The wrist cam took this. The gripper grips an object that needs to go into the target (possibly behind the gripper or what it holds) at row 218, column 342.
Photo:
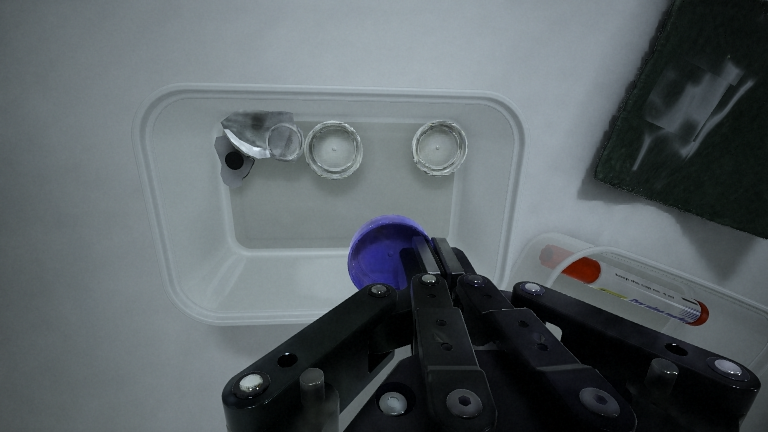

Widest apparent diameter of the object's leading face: 83 px
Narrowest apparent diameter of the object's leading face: 75 px
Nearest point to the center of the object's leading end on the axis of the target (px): (342, 222)
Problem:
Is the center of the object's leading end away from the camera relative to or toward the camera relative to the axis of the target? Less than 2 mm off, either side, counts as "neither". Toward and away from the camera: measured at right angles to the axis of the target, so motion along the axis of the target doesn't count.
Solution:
Away
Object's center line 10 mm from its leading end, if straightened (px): (392, 262)
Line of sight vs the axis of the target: 20°
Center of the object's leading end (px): (390, 253)
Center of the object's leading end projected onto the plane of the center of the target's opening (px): (389, 248)
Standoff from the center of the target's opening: 5.4 mm
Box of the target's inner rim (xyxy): [128, 88, 532, 323]
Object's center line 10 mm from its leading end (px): (392, 262)
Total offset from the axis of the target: 27.3 mm
